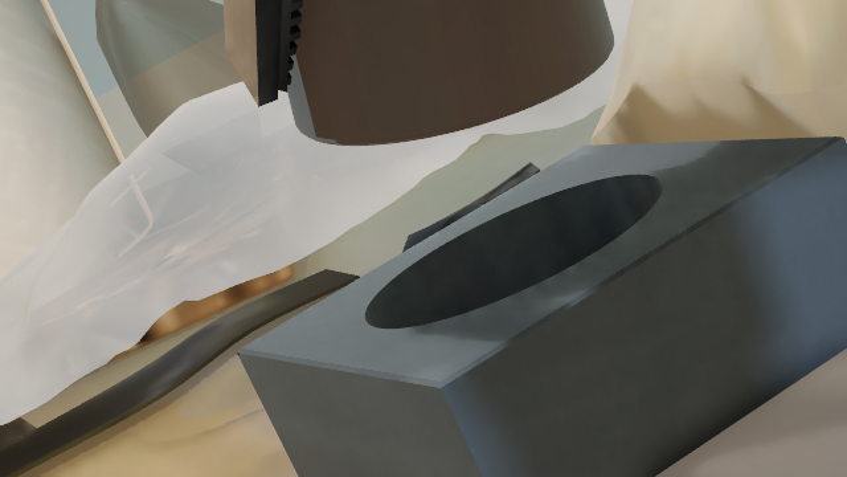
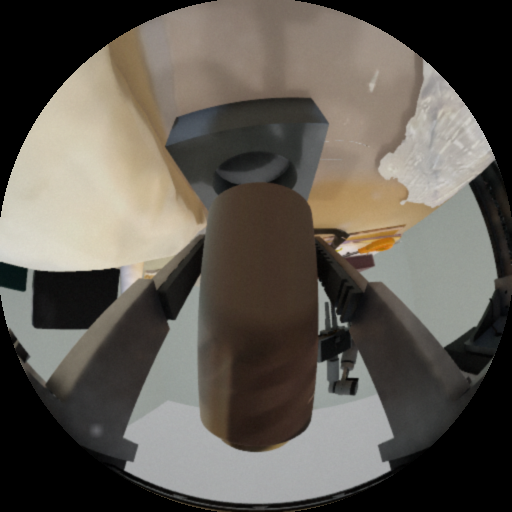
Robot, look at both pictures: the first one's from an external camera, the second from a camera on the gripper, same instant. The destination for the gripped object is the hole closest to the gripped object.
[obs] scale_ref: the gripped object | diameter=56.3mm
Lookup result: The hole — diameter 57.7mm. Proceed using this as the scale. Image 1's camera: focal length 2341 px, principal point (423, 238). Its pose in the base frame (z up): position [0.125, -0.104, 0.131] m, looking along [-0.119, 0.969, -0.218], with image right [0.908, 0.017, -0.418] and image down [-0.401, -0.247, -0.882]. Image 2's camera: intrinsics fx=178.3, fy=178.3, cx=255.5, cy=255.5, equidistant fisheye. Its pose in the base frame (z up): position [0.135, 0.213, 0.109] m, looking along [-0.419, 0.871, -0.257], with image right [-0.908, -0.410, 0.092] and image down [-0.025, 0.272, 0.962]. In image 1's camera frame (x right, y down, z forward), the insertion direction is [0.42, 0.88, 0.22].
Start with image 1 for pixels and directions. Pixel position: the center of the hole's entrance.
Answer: (512, 249)
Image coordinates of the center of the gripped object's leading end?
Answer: (455, 85)
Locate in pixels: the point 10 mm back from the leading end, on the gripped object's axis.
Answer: (441, 31)
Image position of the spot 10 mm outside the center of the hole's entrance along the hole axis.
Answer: (489, 199)
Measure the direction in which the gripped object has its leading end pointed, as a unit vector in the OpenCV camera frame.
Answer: [0.26, 0.91, 0.33]
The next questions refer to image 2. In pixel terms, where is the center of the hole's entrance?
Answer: (255, 182)
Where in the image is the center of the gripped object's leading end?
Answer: (260, 218)
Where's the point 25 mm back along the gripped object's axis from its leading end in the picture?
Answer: (259, 260)
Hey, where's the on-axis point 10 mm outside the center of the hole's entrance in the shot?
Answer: (256, 194)
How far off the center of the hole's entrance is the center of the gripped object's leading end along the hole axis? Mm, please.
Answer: 32.3 mm
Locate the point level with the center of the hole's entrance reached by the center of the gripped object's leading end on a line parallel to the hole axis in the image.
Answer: (254, 174)
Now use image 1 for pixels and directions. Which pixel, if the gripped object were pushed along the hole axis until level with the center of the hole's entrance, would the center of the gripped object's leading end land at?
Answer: (532, 252)
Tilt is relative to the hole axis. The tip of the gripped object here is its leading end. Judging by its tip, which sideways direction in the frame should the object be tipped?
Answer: Right
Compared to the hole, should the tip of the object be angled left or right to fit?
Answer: Right.
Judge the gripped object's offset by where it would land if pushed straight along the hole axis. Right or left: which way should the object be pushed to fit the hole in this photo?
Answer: It should be pushed to the left.
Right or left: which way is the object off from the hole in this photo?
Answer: It's off to the right.
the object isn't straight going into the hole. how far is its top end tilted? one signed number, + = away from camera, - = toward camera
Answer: -7°
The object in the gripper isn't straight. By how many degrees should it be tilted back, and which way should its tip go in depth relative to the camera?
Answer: 7°, tip toward the camera
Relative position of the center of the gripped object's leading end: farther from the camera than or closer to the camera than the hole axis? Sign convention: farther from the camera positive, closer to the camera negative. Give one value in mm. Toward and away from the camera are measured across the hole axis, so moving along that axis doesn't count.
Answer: -8.2
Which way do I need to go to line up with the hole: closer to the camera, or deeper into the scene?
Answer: Deeper into the scene.
